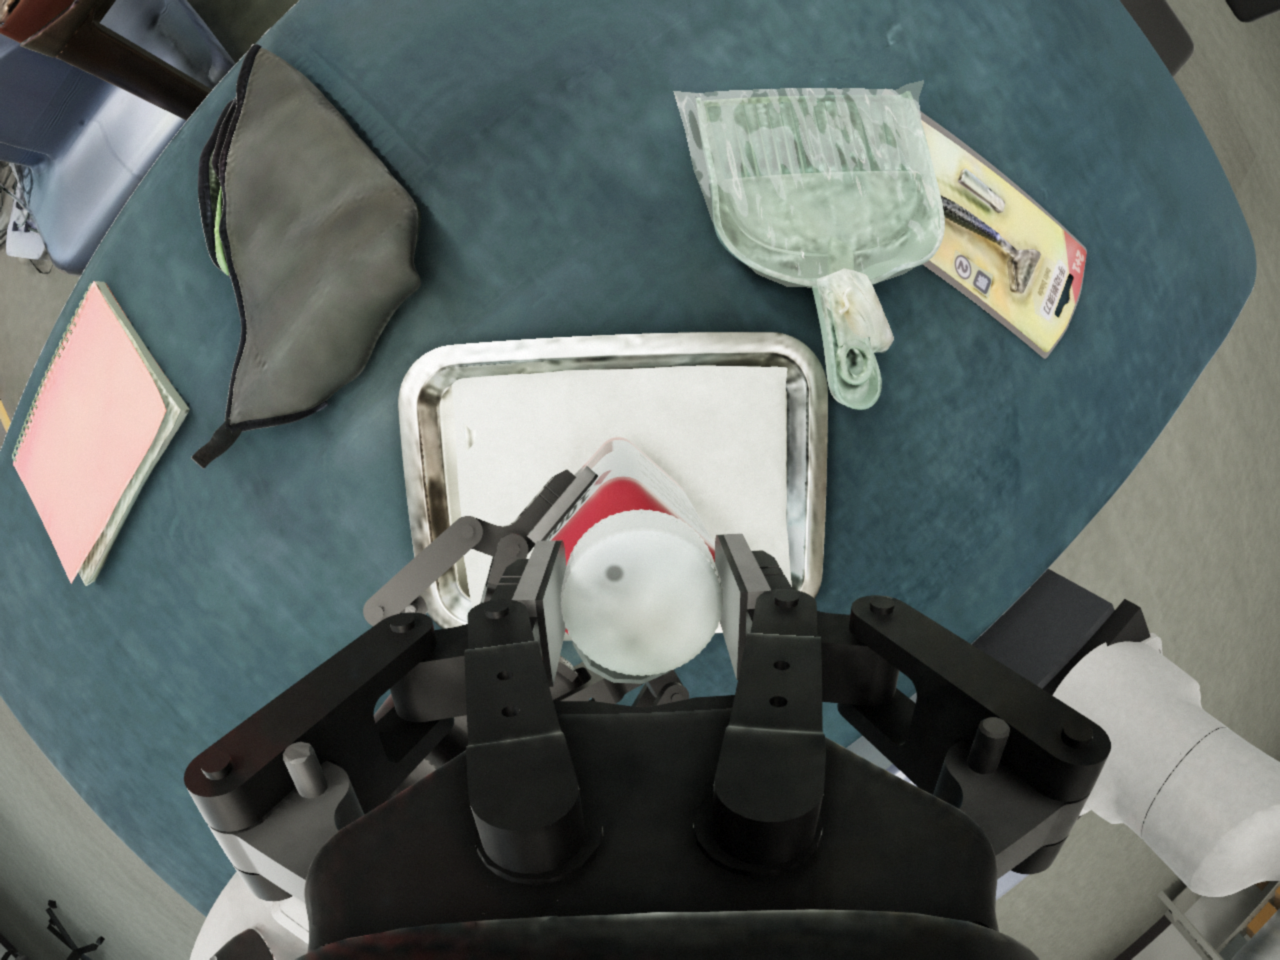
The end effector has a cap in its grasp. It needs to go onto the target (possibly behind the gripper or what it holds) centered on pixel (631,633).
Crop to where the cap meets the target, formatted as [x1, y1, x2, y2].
[500, 340, 930, 770]
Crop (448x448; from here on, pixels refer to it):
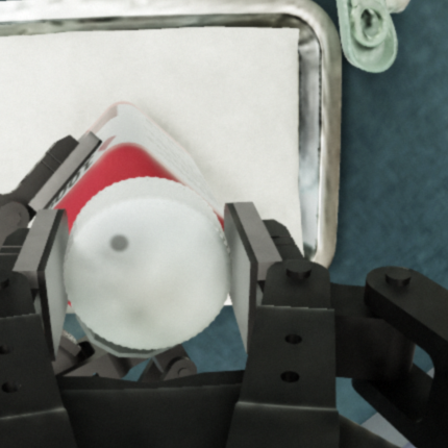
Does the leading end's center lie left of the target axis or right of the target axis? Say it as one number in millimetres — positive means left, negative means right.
-3.9
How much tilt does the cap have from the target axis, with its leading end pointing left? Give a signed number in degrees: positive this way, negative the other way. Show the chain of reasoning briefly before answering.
Leading end at (146, 250)
10 mm back along its center line: (147, 266)
If it were straight, that would be at (148, 265)
The difference has a component of 0.6 px left
At about 4.06 px/mm, that's 0.6 / 4.06 = 0.1 mm
Its rear end leans asin(0.1 / 10) = 1° that way, so its leading end points right
Answer: -1
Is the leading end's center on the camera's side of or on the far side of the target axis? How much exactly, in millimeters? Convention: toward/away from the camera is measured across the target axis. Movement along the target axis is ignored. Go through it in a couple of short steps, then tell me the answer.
Leading end at (146, 250), target at (136, 305)
Gap along the axis ≈ 5.5 mm
Pushed straight on, it lands at (145, 243)
Its miss has a component of 60.9 px towards the camera
Scale that way ≈ 3.32 px/mm
Offset = 60.9 / 3.32 = 18.3 mm
Answer: 18.3 mm to the camera's side
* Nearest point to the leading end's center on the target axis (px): (137, 314)
